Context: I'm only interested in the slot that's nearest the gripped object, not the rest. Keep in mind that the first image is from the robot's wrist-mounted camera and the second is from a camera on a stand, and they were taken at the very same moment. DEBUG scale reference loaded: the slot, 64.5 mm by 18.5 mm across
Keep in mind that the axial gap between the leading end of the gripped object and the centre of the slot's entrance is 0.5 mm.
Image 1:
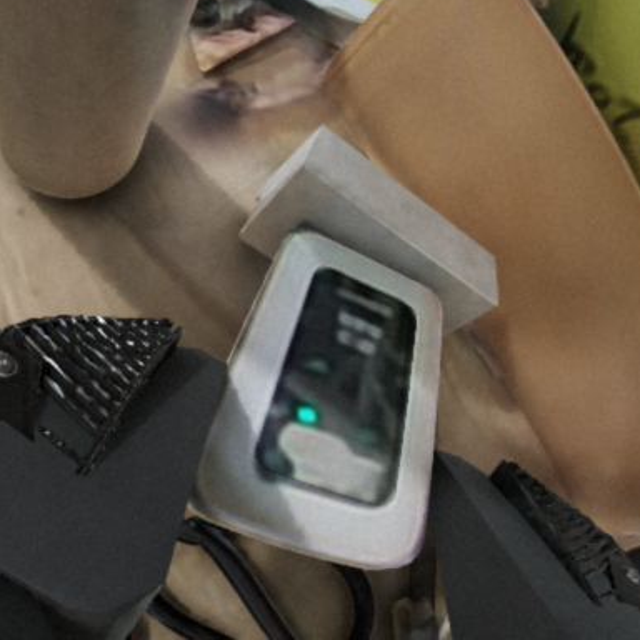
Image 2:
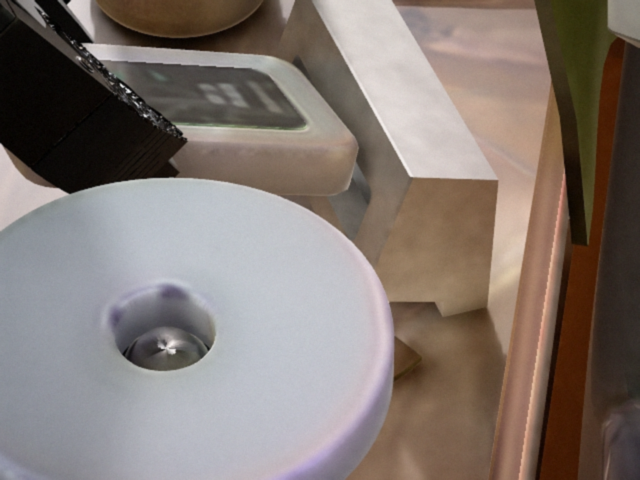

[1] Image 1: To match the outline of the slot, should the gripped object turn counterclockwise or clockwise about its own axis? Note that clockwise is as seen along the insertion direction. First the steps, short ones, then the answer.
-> Across its leading end, its midline runs from (299, 237) to (423, 297)
Matched to the slot, that would run from (306, 229) to (415, 303)
So it's rolled about 11° counterclockwise
Final answer: Clockwise
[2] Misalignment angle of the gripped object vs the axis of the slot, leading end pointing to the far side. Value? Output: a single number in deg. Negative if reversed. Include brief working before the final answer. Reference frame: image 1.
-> If it were straight, the gripped object would be seen about 46° from end-on
It's seen about 46° from end-on
Its tail end leans 46 - 46 = 0°
Final answer: 0
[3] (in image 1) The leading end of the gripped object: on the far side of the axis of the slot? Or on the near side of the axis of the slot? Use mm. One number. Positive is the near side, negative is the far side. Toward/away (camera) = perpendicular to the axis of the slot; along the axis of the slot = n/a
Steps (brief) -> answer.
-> Image 1: leading end at (363, 268), slot at (360, 279)
Image 2: leading end at (324, 124), slot at (323, 146)
Let g be the gap along the axis, d the offset away from image 1's camera, and s the offset to the right in image 1
s ≈ 0.1 mm
In image 1 it looks -3.9 mm out along the axis: 0.74 g + 0.67 d = -3.9
In image 2 it looks -6.3 mm across the axis (down is positive): 0.99 d + 0.13 s = -6.3
Solving: g = 0.5 mm, d = -6.4 mm
Final answer: 6.4
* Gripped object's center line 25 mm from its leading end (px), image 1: (350, 323)
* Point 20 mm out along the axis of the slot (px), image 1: (351, 322)
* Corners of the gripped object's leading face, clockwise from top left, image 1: (306, 224), (433, 286), (412, 307), (291, 249)
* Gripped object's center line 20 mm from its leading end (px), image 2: (260, 120)
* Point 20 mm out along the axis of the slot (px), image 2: (259, 144)
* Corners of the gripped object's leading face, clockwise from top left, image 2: (296, 62), (365, 143), (352, 189), (285, 106)
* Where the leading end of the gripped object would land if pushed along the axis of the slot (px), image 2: (326, 124)
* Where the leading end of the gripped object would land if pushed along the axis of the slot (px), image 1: (363, 267)
